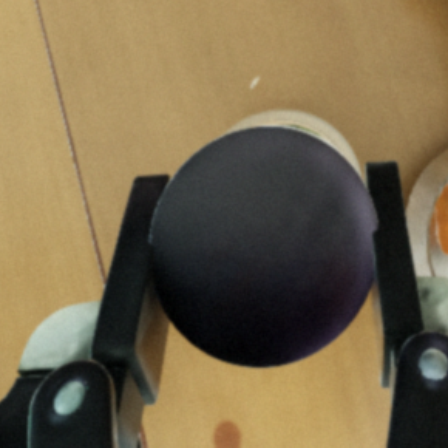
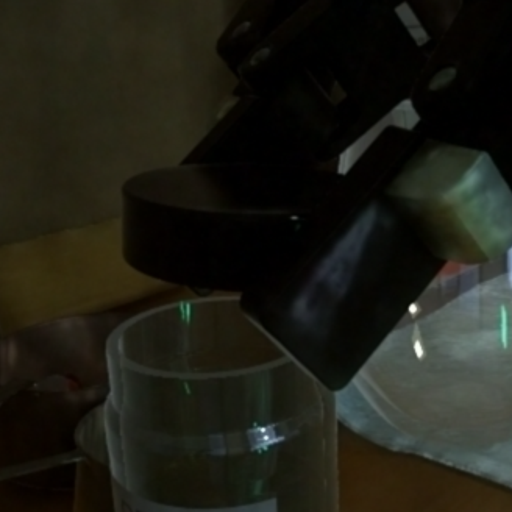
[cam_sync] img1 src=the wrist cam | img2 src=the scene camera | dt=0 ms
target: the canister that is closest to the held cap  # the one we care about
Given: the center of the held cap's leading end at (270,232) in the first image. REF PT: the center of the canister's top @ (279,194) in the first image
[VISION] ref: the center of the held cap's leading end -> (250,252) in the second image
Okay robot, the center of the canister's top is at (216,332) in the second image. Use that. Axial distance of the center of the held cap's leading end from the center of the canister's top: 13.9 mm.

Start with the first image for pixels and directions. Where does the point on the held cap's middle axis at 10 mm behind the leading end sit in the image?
(265,241)

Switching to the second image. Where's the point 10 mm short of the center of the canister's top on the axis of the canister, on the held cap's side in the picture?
(212,279)

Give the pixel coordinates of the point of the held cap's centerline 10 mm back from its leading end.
(251,196)

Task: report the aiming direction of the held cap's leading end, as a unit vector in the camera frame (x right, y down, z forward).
[-0.04, 0.96, 0.28]

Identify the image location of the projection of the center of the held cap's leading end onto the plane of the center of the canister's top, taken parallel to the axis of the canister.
(254,326)

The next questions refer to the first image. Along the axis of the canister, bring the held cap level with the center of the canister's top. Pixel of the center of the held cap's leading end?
(273,226)

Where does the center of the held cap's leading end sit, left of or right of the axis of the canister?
Left

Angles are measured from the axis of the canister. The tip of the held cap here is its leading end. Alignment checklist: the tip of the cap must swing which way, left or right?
left

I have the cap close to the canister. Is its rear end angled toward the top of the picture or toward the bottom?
Bottom

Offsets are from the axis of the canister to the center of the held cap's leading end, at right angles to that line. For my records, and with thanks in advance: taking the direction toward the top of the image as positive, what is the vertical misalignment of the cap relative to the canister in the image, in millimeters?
-7.0 mm

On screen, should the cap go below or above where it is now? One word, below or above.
above
